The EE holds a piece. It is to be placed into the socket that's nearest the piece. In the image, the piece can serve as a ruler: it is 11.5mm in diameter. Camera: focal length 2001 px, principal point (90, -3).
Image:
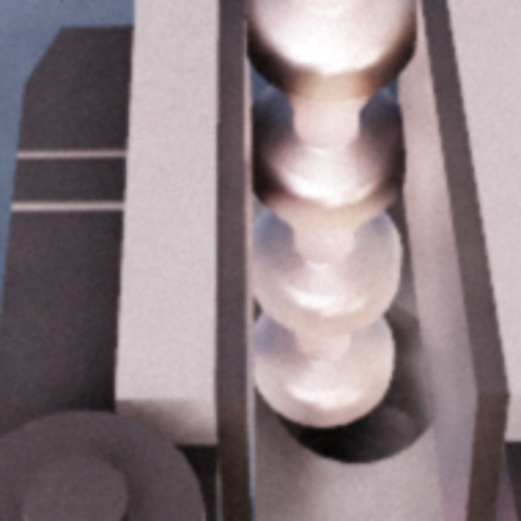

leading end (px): (321, 366)
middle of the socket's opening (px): (355, 377)
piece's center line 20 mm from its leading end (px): (323, 245)
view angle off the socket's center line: 17.2°
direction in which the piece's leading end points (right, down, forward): [0.08, 0.59, 0.80]
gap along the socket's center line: 2.3 mm
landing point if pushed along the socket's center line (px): (322, 374)
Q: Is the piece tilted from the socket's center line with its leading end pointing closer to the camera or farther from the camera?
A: closer
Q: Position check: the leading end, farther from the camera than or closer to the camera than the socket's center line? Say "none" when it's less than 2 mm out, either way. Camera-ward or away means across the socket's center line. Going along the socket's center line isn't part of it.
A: none
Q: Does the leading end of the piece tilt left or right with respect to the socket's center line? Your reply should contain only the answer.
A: left
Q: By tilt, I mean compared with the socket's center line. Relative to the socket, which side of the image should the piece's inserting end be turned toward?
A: Right
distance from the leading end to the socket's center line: 2.7 mm
